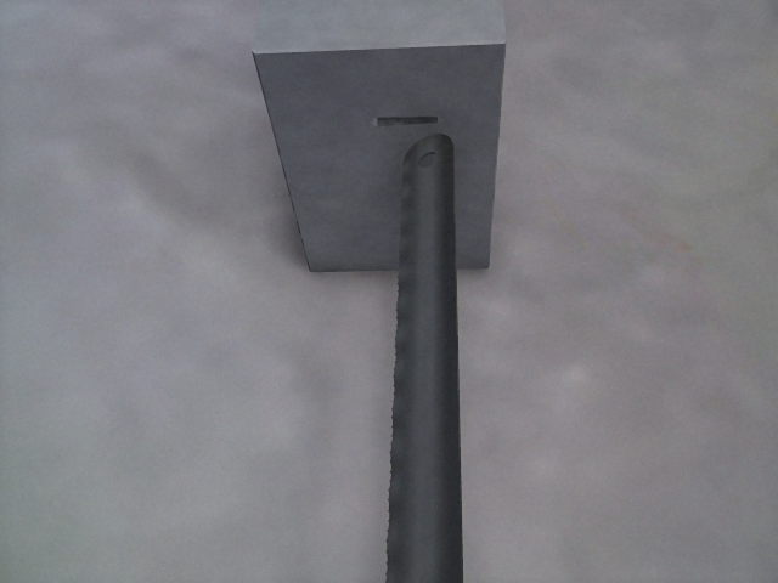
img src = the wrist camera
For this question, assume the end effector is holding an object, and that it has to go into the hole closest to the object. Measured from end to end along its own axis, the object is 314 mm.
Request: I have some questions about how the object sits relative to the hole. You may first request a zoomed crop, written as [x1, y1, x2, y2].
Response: [350, 100, 540, 290]
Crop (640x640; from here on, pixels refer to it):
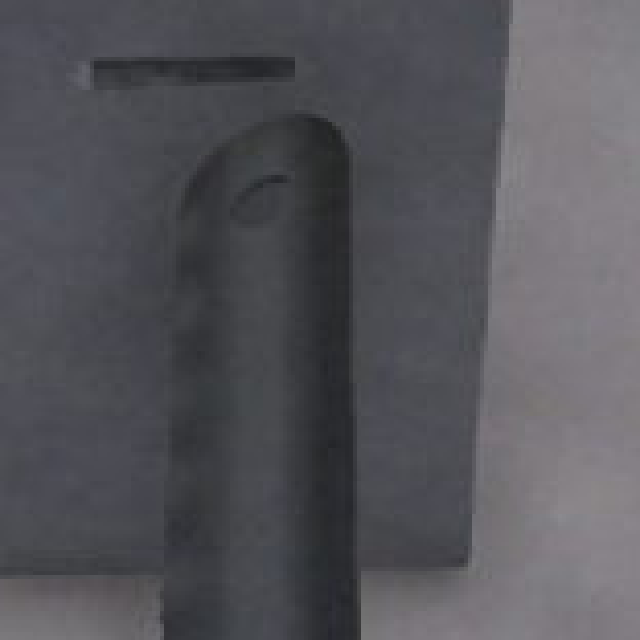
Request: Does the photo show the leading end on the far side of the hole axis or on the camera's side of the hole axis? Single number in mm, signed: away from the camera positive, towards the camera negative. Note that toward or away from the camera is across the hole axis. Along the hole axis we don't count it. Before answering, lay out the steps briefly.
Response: Leading end at (264, 126), hole at (192, 73)
Gap along the axis ≈ 2.5 mm
Pushed straight in, it lands at (263, 95)
Its miss has a component of 22.4 px away from the camera
Scale that way ≈ 12.78 px/mm
Offset = 22.4 / 12.78 = 1.8 mm
Answer: 1.8
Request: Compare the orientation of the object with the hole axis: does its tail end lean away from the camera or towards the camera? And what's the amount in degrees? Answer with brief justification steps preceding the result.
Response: Leading end at (264, 126)
20 mm back along its center line: (261, 374)
If it were straight, that would be at (268, 401)
The difference has a component of 25.4 px towards the camera
At about 12.1 px/mm, that's 25.4 / 12.1 = 2.1 mm
Its tail end leans asin(2.1 / 20) = 6° that way, so its leading end points away from the camera
Answer: towards, 6°
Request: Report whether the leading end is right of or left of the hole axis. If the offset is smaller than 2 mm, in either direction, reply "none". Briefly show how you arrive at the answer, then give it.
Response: Leading end at (264, 126), hole at (192, 73)
Gap along the axis ≈ 2.5 mm
Pushed straight in, it lands at (263, 95)
Its miss has a component of 71.3 px right
Scale that way ≈ 17.62 px/mm
Offset = 71.3 / 17.62 = 4.0 mm
Answer: right
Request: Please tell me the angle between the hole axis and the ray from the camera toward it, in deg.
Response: 44°
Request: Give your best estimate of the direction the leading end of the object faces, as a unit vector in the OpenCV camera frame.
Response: [0.04, -0.77, 0.63]
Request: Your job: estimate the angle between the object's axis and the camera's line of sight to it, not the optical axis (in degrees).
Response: 39°
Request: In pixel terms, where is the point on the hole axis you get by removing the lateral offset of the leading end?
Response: (192, 105)
